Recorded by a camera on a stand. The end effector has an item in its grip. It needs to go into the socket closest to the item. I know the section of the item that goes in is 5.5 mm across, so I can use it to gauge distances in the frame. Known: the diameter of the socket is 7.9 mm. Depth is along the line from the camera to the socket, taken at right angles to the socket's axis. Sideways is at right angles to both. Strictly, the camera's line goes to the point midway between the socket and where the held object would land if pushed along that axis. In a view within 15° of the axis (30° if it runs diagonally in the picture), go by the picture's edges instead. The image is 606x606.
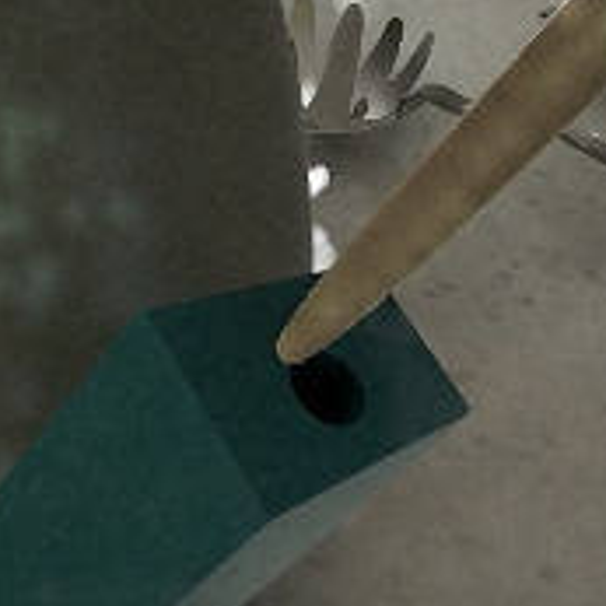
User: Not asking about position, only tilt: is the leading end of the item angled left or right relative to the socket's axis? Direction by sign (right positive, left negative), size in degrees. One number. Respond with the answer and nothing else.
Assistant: 0
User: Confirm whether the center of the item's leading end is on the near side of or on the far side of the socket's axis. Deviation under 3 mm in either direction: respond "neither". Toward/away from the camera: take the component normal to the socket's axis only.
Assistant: Near side
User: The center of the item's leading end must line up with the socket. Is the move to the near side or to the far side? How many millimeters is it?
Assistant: 9 mm to the far side
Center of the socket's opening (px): [328, 387]
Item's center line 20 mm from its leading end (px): [446, 189]
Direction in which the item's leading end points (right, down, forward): [-0.65, 0.63, 0.43]
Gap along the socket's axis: 7 mm
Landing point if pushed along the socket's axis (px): [238, 405]
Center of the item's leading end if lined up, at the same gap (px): [374, 342]
